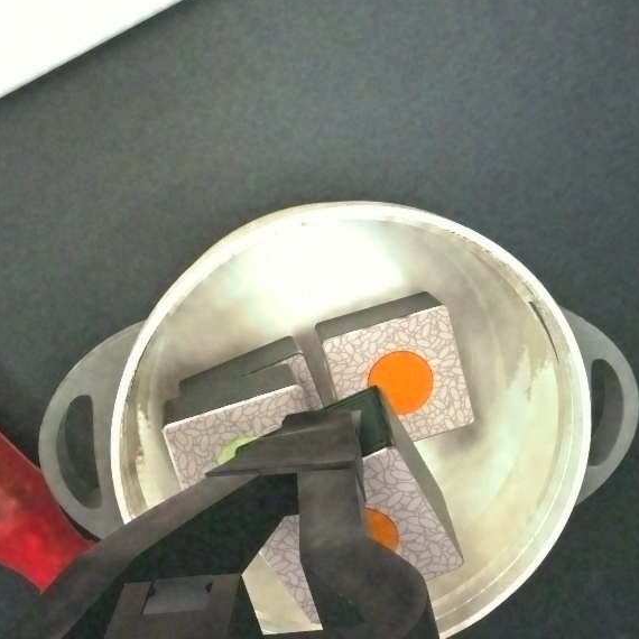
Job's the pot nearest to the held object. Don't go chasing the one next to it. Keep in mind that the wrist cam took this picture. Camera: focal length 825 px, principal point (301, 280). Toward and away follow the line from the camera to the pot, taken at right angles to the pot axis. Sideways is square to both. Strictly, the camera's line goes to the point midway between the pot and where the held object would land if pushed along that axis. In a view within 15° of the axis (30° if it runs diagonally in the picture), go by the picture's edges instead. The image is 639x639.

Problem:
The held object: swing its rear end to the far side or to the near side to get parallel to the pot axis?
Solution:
near side
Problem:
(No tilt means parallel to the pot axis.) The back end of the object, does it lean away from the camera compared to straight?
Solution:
Yes
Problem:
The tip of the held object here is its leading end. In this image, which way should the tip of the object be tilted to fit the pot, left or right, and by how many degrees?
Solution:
Left, 8 degrees
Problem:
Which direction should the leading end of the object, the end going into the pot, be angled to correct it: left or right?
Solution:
left
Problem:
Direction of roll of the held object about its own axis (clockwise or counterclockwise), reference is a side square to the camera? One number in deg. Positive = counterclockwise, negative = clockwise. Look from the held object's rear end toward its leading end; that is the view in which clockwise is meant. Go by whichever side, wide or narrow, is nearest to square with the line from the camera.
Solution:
19
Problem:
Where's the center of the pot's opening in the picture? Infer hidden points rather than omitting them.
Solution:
(358, 448)
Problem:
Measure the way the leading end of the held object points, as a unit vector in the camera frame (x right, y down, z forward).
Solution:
[-0.06, -0.46, 0.89]
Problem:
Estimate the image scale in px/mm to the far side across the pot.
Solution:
3.9
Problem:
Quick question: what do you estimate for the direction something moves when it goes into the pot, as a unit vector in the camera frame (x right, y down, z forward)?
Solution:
[-0.11, -0.21, 0.97]
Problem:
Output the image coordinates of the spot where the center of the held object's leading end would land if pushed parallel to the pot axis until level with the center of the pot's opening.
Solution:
(333, 453)
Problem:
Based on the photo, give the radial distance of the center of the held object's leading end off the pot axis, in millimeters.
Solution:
6
